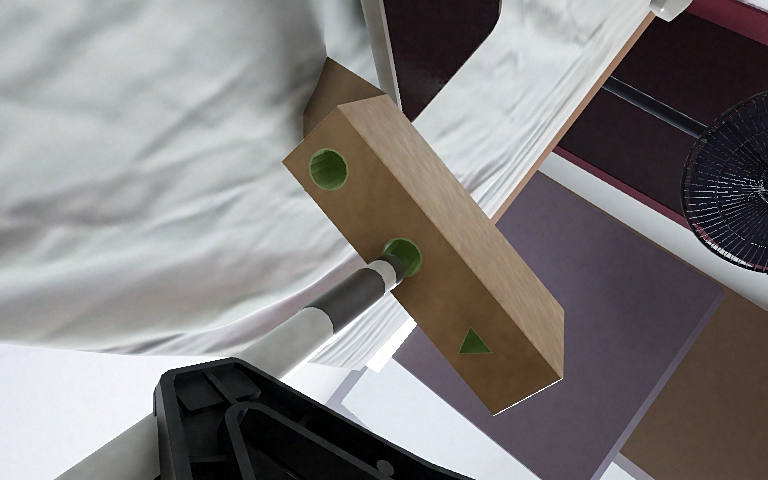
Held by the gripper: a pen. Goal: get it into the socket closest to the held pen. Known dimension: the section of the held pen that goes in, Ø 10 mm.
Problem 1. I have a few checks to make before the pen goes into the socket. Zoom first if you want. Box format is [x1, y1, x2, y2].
[300, 220, 440, 360]
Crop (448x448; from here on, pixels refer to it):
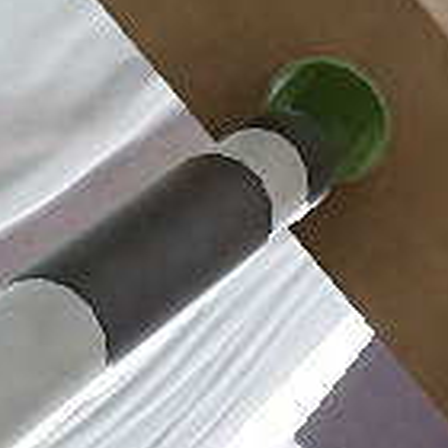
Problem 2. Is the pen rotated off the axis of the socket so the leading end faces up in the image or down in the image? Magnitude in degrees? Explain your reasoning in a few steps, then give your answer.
Leading end at (288, 156)
30 mm back along its center line: (150, 262)
If it were straight, that would be at (172, 296)
The difference has a component of 30.3 px up in the image
At about 12.04 px/mm, that's 30.3 / 12.04 = 2.5 mm
Its rear end leans asin(2.5 / 30) = 5° that way, so its leading end points down in the image
So: down, 5 degrees
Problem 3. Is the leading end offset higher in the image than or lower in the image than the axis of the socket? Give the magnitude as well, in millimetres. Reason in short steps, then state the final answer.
Leading end at (288, 156), socket at (325, 121)
Gap along the axis ≈ 2.8 mm
Pushed straight in, it lands at (296, 145)
Its miss has a component of 27.4 px down in the image
Scale that way ≈ 10.18 px/mm
Offset = 27.4 / 10.18 = 2.7 mm
So: lower, 2.7 mm
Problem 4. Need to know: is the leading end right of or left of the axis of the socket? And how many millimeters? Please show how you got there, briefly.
Leading end at (288, 156), socket at (325, 121)
Gap along the axis ≈ 2.8 mm
Pushed straight in, it lands at (296, 145)
Its miss has a component of 28.3 px left
Scale that way ≈ 10.53 px/mm
Offset = 28.3 / 10.53 = 2.7 mm
So: left, 2.7 mm
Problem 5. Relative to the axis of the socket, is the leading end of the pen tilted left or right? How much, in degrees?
right, 3 degrees
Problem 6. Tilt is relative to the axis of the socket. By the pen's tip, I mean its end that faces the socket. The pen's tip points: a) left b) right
b
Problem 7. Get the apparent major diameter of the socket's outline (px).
125 px
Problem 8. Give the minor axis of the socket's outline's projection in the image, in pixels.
110 px
